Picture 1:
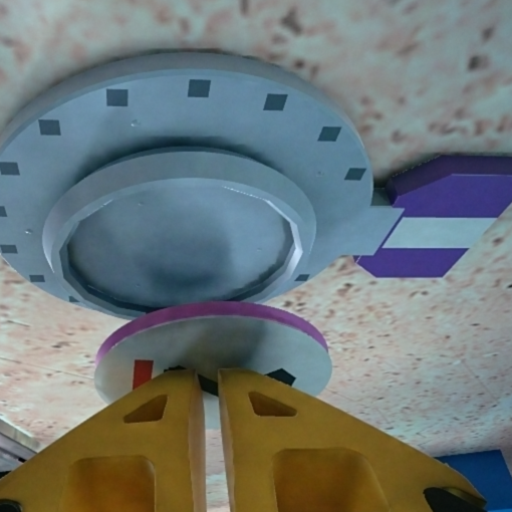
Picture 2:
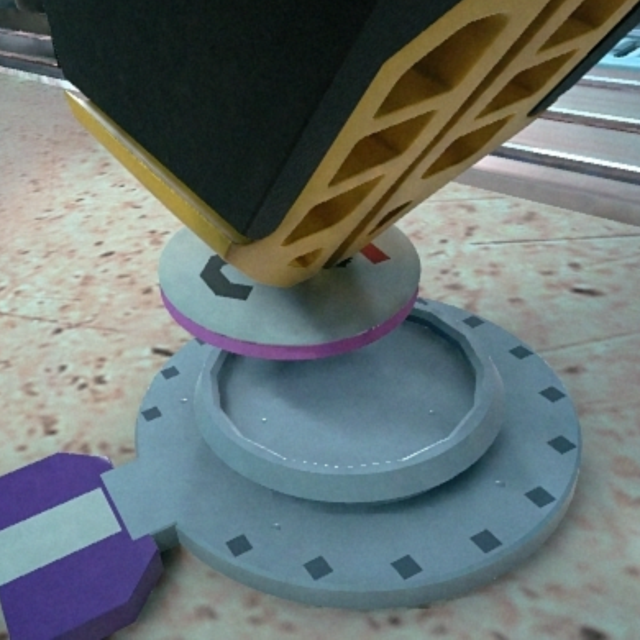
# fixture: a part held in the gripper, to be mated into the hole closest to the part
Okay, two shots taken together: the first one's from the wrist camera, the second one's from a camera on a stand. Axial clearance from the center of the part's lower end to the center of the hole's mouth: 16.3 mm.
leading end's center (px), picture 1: [210, 365]
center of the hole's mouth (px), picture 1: [181, 265]
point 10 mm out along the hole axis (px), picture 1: [184, 314]
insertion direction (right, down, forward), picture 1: [-0.05, -0.79, 0.61]
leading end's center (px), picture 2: [286, 277]
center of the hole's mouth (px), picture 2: [341, 369]
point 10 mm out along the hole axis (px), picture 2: [339, 319]
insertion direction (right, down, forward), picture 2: [0.15, 0.82, 0.55]
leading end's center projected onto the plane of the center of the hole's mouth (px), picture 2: [293, 358]
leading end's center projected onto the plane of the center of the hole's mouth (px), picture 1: [202, 285]
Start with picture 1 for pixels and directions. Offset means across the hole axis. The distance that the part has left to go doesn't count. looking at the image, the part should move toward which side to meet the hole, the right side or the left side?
the left side
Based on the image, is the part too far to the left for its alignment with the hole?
No
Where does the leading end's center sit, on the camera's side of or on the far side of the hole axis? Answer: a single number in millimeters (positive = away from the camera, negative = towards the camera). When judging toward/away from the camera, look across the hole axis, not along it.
7.7
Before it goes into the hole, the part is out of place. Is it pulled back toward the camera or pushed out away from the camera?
Pushed out
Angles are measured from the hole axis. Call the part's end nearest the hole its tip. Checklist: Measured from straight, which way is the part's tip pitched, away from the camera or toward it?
The tip is pitched 6° away from the camera.
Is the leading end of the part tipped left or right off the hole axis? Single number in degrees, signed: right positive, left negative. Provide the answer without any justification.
1
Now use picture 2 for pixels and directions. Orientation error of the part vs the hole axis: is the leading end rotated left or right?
left
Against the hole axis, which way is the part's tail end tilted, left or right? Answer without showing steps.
right
